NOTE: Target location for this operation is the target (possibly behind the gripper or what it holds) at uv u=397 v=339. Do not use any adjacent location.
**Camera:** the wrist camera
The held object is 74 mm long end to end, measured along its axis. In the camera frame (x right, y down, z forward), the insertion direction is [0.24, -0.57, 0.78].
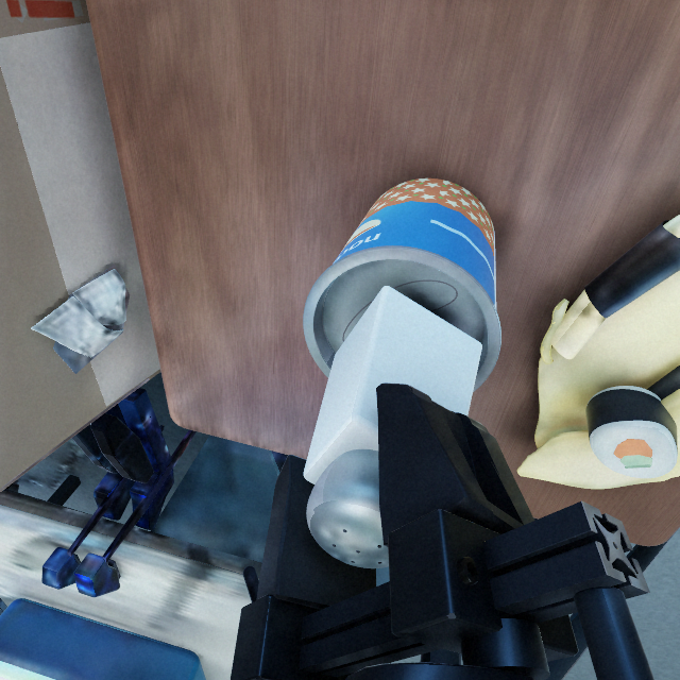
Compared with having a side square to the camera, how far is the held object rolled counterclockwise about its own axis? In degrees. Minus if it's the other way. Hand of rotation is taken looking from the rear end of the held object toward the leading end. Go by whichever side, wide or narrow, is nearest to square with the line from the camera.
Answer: -22
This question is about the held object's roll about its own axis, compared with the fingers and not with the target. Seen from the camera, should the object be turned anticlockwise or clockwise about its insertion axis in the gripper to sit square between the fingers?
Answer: Clockwise
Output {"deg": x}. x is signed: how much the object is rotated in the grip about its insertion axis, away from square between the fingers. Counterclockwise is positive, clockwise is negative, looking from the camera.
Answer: {"deg": 10}
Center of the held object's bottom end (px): (405, 349)
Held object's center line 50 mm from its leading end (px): (377, 464)
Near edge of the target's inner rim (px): (415, 262)
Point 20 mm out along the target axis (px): (386, 377)
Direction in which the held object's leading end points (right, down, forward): [0.25, -0.56, 0.79]
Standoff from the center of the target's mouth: 3.4 mm
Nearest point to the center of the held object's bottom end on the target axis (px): (395, 345)
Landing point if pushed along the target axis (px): (406, 343)
